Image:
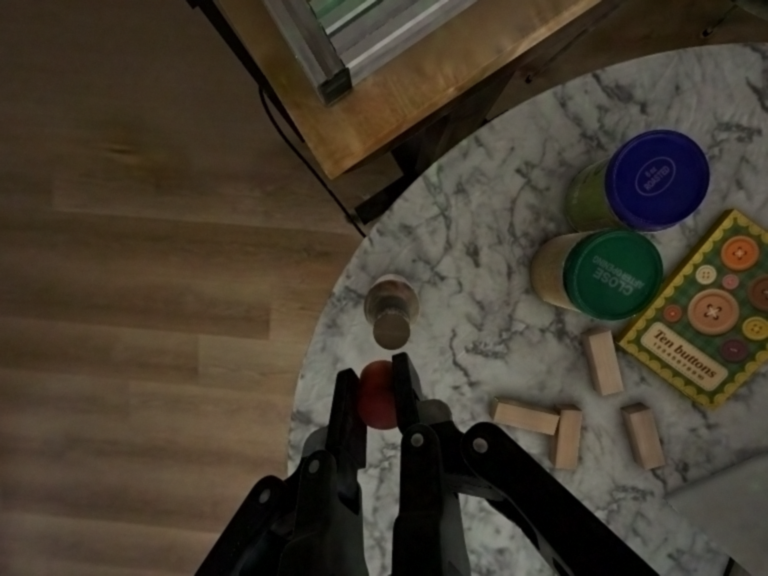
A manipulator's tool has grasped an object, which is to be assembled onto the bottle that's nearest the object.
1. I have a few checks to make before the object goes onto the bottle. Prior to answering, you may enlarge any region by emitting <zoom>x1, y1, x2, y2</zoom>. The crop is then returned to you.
<zoom>290, 250, 480, 440</zoom>
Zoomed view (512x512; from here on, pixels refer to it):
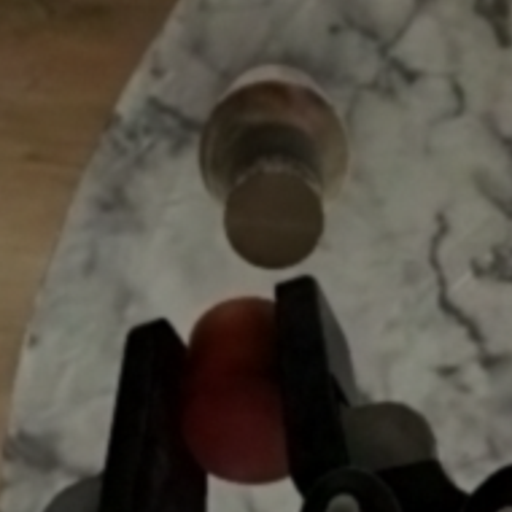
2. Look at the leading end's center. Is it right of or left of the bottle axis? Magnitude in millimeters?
Left, 3 mm
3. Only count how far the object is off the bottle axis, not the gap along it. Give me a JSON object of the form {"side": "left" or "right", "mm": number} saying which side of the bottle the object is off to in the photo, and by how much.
{"side": "left", "mm": 3}
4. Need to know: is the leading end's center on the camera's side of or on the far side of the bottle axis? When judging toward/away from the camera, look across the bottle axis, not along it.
Far side
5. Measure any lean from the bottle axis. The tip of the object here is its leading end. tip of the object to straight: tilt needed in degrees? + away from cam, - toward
+15.6°
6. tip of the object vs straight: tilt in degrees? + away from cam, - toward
-15.6°
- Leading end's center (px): [253, 351]
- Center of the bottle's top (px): [273, 221]
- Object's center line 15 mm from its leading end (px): [247, 411]
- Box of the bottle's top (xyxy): [224, 171, 324, 269]
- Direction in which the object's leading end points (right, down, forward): [0.06, -0.36, 0.93]
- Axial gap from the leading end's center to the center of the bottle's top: 18 mm
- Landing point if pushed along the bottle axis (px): [255, 314]
